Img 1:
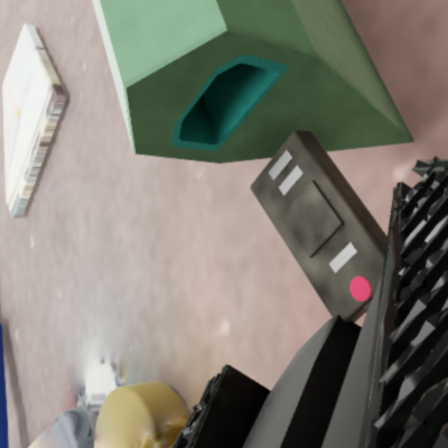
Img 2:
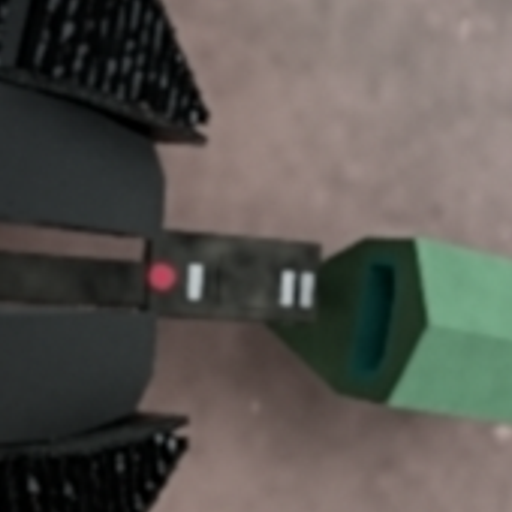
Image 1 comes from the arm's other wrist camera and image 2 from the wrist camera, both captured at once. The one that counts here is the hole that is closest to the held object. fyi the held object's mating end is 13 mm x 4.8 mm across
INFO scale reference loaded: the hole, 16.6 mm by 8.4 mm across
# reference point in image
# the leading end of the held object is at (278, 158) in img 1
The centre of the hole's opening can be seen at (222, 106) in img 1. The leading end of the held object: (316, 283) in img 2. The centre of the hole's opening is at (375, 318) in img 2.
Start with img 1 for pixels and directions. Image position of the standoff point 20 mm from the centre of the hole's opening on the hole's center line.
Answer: (267, 229)
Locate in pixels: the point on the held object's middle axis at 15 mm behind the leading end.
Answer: (331, 236)
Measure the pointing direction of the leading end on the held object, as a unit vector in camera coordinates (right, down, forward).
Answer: [-0.52, -0.76, 0.39]
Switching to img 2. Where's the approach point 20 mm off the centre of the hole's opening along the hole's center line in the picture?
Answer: (256, 295)
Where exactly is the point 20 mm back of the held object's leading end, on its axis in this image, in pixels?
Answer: (186, 274)
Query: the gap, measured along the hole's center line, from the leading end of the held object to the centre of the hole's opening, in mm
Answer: 5
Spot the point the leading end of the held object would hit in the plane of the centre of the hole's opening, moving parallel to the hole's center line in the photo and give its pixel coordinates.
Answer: (341, 289)
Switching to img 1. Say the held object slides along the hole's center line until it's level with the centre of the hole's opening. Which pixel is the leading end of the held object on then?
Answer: (268, 134)
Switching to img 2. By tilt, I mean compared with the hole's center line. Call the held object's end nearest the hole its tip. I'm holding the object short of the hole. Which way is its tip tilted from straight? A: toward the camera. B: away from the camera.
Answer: A
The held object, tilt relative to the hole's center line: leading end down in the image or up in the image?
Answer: up
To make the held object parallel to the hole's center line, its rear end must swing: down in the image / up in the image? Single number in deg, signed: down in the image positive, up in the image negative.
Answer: -7
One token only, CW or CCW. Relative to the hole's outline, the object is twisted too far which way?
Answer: CW
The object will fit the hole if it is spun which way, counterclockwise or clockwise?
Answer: counterclockwise
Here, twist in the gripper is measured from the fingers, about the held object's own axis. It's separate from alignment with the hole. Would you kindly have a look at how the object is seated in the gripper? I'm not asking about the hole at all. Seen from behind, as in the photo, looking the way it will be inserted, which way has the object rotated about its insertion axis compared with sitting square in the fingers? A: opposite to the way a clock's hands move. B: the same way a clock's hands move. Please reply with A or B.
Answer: B
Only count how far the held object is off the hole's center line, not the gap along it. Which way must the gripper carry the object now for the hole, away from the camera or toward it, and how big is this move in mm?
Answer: Toward the camera, 11 mm.
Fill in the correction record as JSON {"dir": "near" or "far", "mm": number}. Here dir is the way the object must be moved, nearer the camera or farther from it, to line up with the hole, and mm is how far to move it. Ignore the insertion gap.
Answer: {"dir": "near", "mm": 11}
